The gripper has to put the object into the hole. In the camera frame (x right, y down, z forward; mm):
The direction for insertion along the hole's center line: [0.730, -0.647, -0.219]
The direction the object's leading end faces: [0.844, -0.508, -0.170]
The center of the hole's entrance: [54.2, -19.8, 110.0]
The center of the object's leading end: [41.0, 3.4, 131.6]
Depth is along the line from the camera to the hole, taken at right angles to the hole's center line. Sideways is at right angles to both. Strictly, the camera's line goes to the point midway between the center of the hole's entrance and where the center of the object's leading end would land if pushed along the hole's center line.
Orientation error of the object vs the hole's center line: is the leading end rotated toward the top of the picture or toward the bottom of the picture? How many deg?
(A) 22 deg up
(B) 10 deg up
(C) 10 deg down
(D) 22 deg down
C
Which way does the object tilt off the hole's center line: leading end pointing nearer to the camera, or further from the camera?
further
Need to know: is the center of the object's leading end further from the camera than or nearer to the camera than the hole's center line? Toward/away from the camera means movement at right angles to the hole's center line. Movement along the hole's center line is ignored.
further
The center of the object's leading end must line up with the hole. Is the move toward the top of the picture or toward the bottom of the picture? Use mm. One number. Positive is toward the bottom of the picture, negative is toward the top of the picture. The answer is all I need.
-5
